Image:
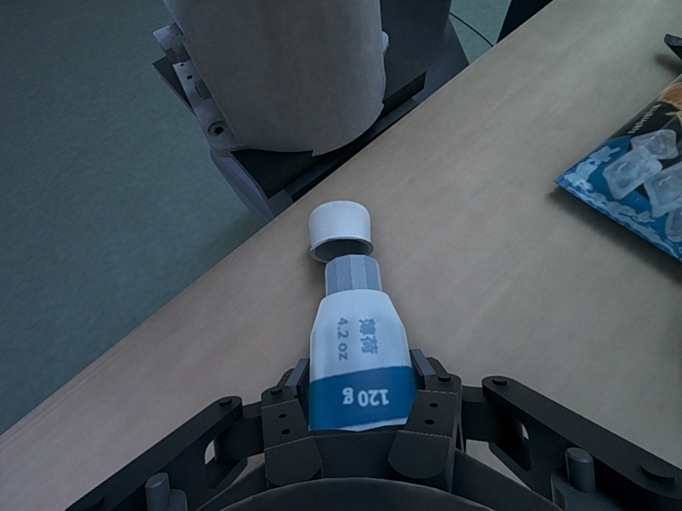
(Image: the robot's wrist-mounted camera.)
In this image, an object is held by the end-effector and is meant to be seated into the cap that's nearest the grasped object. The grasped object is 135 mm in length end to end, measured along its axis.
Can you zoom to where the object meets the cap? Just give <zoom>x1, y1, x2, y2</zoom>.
<zoom>210, 221, 500, 511</zoom>
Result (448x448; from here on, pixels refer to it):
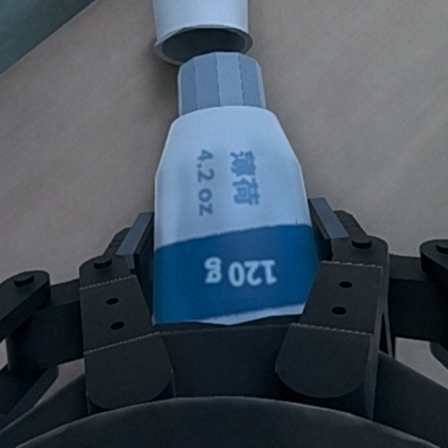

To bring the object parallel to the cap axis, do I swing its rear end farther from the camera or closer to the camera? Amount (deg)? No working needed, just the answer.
Farther, 6°

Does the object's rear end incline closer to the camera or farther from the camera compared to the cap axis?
Closer

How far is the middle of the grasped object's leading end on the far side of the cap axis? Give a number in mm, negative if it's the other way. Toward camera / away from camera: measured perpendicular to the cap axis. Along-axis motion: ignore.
-1

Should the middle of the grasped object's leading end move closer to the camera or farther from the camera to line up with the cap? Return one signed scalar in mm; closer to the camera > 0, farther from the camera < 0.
-1

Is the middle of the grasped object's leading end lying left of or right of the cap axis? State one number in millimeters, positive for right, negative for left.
5

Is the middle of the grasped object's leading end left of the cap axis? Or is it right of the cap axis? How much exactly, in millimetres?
Right, 5 mm

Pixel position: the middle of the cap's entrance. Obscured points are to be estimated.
(203, 47)

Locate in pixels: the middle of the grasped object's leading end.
(219, 72)

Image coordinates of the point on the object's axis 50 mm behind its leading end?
(230, 202)

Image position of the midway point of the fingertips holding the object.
(234, 237)

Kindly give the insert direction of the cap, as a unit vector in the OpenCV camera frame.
[-0.07, -0.91, 0.40]

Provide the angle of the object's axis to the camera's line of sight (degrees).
62°

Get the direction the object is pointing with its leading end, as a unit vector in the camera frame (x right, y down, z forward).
[-0.06, -0.86, 0.50]

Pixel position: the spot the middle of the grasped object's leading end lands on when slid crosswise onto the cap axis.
(205, 73)

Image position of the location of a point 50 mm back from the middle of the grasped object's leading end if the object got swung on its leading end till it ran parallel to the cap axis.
(230, 205)

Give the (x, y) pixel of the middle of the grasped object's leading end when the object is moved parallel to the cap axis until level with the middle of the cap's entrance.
(216, 45)
